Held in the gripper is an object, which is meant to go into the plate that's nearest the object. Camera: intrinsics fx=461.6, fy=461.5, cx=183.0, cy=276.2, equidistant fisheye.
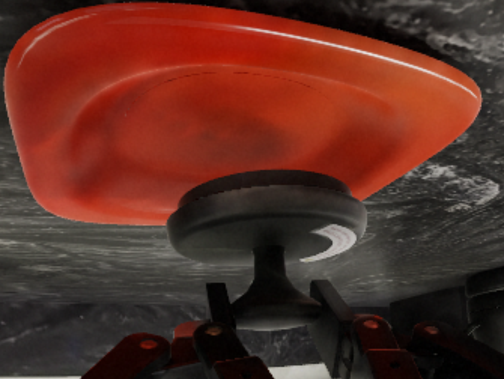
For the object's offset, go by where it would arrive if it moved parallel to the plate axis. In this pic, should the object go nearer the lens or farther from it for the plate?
Nearer
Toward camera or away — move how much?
11.7 mm toward the camera.
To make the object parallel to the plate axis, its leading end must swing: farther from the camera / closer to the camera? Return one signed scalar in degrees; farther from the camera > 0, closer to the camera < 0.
-1
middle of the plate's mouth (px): (229, 169)
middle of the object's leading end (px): (265, 205)
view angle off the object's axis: 70°
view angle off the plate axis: 66°
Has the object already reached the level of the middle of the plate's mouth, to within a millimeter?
no
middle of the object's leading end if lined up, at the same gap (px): (231, 197)
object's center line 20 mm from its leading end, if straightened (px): (269, 257)
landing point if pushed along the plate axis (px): (262, 178)
